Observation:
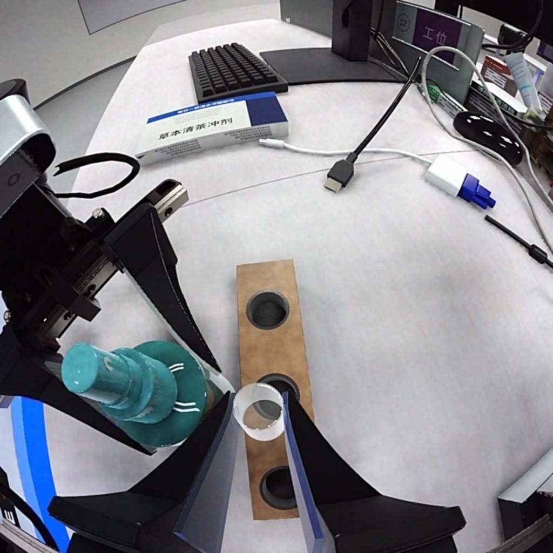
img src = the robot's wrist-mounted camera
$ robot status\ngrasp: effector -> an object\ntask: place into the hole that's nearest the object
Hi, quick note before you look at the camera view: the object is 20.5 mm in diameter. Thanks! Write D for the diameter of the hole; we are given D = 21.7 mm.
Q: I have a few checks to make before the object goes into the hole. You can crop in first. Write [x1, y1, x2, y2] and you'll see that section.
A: [200, 340, 350, 490]
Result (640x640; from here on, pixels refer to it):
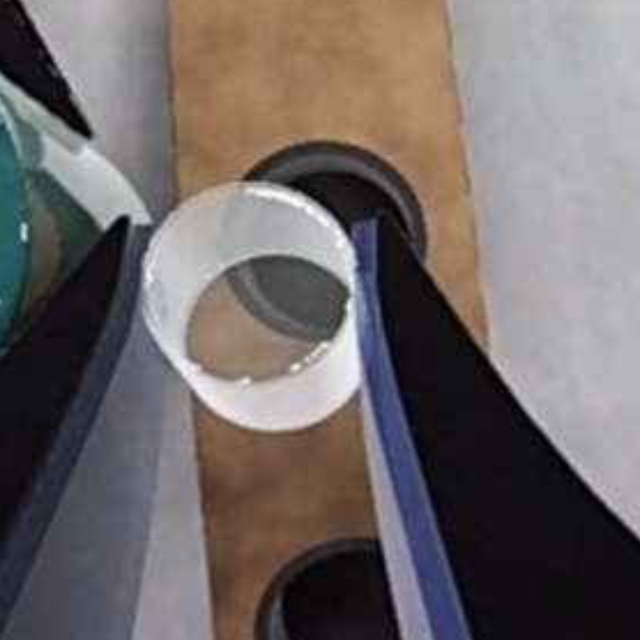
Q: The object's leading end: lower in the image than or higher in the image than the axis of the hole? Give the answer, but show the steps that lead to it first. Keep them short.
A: Bottom at [275, 338], hole at [322, 241]
Gap along the axis ≈ 15.2 mm
Pushed straight in, it lands at [288, 336]
Its miss has a component of 96.0 px down in the image
Scale that way ≈ 8.1 px/mm
Offset = 96.0 / 8.1 = 11.9 mm
So: Lower
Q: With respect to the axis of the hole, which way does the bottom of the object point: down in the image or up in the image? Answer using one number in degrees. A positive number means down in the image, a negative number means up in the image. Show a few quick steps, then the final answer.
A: Bottom at [275, 338]
20 mm back along its center line: [253, 294]
If it were straight, that would be at [252, 339]
The difference has a component of 45.1 px up in the image
At about 10.67 px/mm, that's 45.1 / 10.67 = 4.2 mm
Its tail end leans asin(4.2 / 20) = 12° that way, so its bottom points down in the image
So: +12
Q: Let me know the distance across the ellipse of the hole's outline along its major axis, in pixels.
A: 180 px
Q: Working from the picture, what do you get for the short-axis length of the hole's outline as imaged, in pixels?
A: 174 px
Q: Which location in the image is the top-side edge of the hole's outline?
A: [322, 154]
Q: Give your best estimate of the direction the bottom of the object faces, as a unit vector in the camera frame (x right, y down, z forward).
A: [0.06, 0.66, 0.75]
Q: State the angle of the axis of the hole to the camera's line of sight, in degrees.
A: 6°
